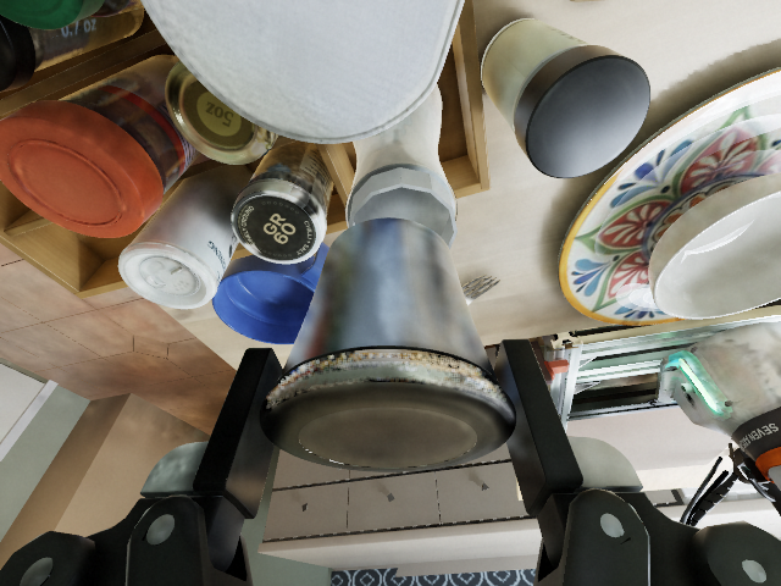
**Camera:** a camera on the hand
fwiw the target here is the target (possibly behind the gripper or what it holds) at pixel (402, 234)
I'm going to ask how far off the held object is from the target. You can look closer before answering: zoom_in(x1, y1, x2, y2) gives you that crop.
zoom_in(300, 150, 660, 510)
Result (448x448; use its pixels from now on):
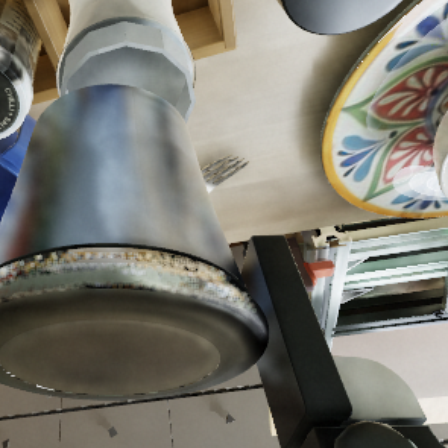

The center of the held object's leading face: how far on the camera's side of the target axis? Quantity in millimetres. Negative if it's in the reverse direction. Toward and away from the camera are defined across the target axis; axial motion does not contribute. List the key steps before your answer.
Leading end at [110, 149], target at [126, 104]
Gap along the axis ≈ 15.1 mm
Pushed straight on, it lands at [110, 118]
Its miss has a component of 12.5 px away from the camera
Scale that way ≈ 2.47 px/mm
Offset = 12.5 / 2.47 = 5.1 mm
Final answer: -5.1

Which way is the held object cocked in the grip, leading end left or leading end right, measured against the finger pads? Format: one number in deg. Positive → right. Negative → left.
0

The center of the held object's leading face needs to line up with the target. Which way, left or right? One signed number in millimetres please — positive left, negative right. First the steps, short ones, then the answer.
Leading end at [110, 149], target at [126, 104]
Gap along the axis ≈ 15.1 mm
Pushed straight on, it lands at [110, 118]
Its miss has a component of 17.1 px left
Scale that way ≈ 3.06 px/mm
Offset = 17.1 / 3.06 = 5.6 mm
Final answer: -5.6

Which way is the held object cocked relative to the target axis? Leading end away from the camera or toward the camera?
toward

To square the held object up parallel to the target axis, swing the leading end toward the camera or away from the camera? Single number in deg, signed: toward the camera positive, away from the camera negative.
-2

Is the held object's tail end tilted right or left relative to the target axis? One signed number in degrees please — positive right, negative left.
-1

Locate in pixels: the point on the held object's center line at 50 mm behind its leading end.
[109, 303]

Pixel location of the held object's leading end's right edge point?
[189, 146]

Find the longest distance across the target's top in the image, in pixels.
137 px

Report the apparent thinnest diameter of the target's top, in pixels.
111 px

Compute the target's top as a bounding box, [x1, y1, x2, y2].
[59, 42, 195, 154]

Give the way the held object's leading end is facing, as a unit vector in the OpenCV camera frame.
[0.00, -0.74, 0.67]

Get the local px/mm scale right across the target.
3.1
